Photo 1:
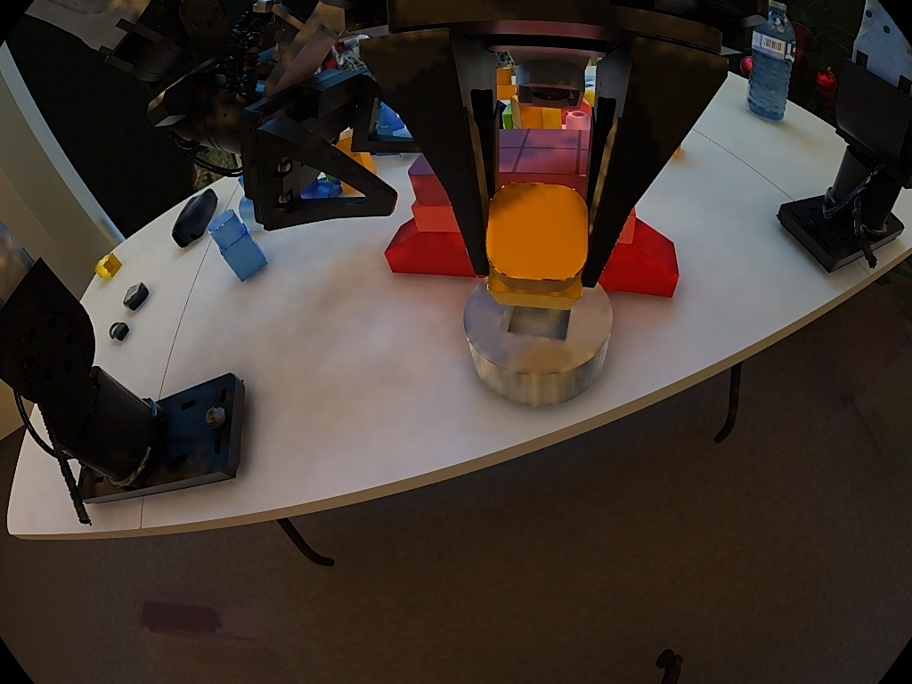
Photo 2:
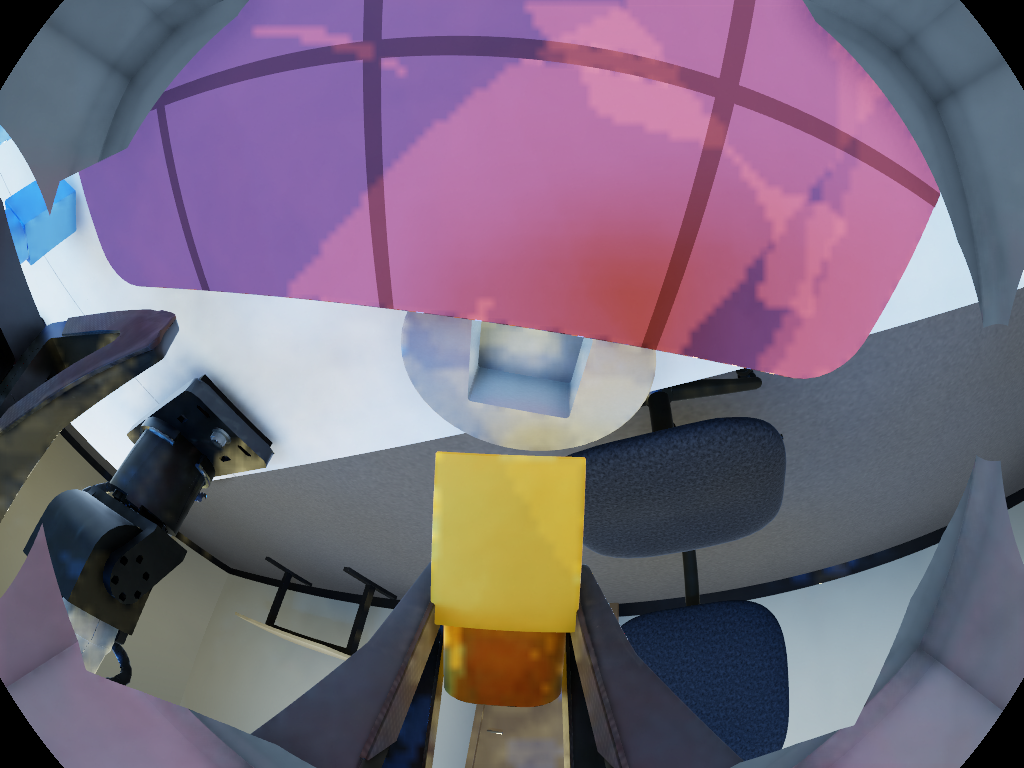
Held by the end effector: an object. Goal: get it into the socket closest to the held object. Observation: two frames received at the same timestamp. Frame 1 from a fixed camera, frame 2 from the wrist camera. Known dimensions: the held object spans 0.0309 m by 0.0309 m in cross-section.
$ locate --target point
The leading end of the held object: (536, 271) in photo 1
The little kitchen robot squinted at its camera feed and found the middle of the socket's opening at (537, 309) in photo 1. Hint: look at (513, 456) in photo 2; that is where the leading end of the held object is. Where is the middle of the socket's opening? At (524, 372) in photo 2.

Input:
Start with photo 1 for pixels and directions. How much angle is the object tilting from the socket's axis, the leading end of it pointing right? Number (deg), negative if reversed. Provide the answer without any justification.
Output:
-1
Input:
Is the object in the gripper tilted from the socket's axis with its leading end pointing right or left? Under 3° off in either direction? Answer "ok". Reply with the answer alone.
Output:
ok
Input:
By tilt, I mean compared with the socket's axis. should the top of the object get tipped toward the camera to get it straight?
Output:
no
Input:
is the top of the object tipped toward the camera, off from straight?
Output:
yes
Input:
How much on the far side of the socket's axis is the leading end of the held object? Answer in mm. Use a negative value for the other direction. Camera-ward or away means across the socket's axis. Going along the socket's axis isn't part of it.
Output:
-2.3
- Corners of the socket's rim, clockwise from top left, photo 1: (512, 282), (573, 289), (565, 340), (498, 330)
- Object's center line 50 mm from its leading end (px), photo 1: (537, 237)
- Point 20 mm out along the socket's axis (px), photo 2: (515, 426)
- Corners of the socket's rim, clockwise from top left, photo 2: (472, 316), (593, 338), (568, 418), (467, 400)
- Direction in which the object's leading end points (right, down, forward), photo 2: [0.04, -0.98, 0.20]
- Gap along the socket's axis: 27.6 mm
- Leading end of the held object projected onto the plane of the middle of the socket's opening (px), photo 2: (526, 378)
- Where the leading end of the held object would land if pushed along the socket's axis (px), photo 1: (538, 313)
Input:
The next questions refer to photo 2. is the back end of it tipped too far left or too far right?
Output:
right
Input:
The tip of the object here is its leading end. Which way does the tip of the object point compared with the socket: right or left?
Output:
Left
